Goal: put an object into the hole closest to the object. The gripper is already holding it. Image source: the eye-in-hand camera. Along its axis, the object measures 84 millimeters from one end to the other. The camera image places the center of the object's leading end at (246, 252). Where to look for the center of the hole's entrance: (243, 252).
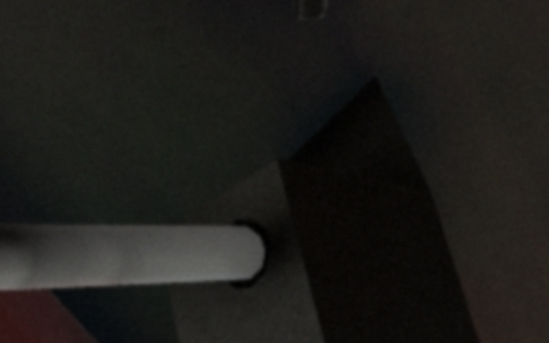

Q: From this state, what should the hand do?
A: Swing the object's rear end 5 degrees up in the image and 6 degrees farther from the camera, pivoting on its leading end. Shift the object 2.4 mm farther from the camera. Then push it straight in.
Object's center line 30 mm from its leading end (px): (65, 256)
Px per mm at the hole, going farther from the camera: 5.7
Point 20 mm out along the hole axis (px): (121, 236)
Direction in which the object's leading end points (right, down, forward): [0.67, 0.10, 0.74]
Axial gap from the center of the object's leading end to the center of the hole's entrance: 2.0 mm
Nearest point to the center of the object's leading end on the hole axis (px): (232, 251)
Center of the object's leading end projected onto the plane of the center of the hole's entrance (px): (257, 254)
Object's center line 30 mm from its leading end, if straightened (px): (48, 226)
